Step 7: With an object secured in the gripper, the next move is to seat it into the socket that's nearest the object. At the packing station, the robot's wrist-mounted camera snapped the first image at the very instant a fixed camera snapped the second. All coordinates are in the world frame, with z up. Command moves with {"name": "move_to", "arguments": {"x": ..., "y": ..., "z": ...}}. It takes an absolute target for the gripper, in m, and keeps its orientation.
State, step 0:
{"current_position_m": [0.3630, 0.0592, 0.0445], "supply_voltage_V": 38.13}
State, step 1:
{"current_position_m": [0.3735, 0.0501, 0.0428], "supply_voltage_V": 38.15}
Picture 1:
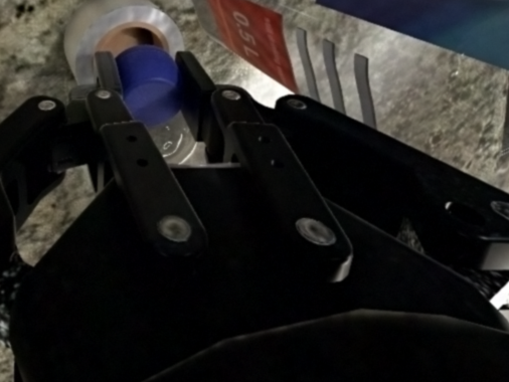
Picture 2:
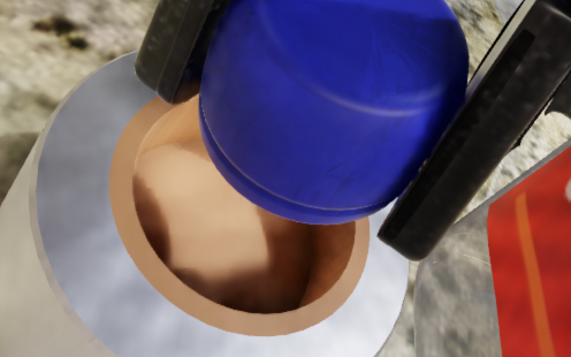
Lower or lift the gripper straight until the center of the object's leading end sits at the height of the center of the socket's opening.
{"name": "move_to", "arguments": {"x": 0.3735, "y": 0.0501, "z": 0.0280}}
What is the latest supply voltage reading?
38.15 V
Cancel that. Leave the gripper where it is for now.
{"name": "move_to", "arguments": {"x": 0.3735, "y": 0.0501, "z": 0.0428}}
